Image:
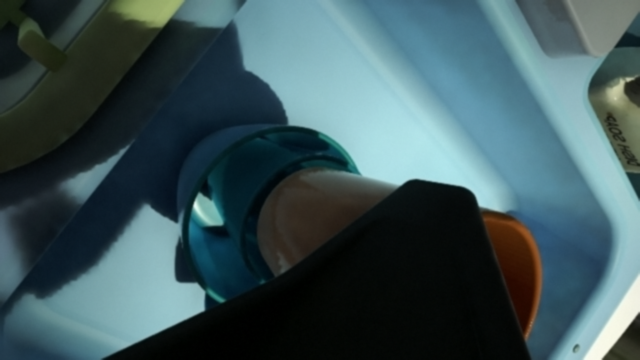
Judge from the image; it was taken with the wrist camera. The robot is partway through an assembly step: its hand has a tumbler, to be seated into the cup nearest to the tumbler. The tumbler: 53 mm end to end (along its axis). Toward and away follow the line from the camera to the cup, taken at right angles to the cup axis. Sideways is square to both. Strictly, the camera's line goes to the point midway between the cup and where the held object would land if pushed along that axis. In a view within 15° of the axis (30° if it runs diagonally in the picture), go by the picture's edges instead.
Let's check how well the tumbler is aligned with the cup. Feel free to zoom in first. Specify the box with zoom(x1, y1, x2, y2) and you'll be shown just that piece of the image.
zoom(140, 10, 440, 310)
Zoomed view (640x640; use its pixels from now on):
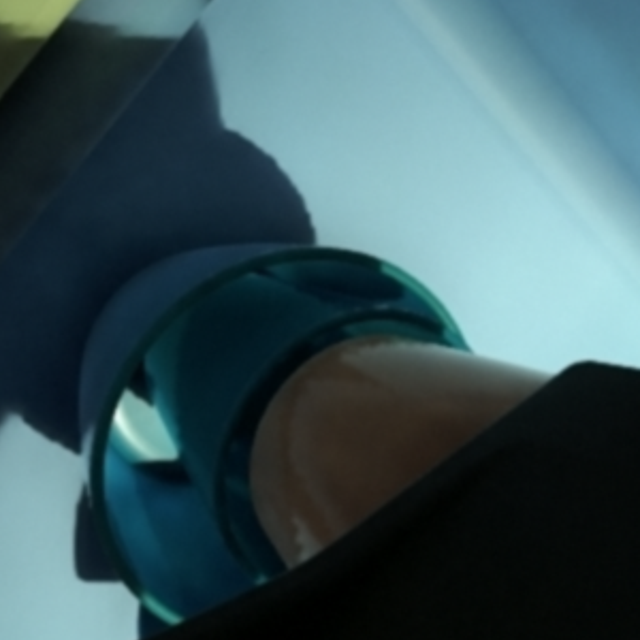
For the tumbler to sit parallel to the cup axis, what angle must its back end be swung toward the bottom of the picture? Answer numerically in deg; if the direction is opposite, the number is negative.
1
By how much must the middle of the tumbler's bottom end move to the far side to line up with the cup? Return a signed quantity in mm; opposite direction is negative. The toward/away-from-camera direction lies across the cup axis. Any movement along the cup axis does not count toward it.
5
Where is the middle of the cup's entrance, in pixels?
(367, 464)
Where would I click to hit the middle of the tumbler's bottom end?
(361, 452)
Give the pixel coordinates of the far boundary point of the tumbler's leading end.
(435, 510)
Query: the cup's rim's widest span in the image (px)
298
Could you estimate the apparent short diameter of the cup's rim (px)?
241
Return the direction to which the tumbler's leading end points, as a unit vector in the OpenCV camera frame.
[-0.50, -0.26, 0.83]
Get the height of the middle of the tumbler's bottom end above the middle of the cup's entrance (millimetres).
4
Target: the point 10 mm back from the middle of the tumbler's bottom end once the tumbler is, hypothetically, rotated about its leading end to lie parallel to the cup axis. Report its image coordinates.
(401, 483)
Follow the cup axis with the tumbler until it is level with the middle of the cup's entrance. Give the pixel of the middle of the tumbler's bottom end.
(347, 441)
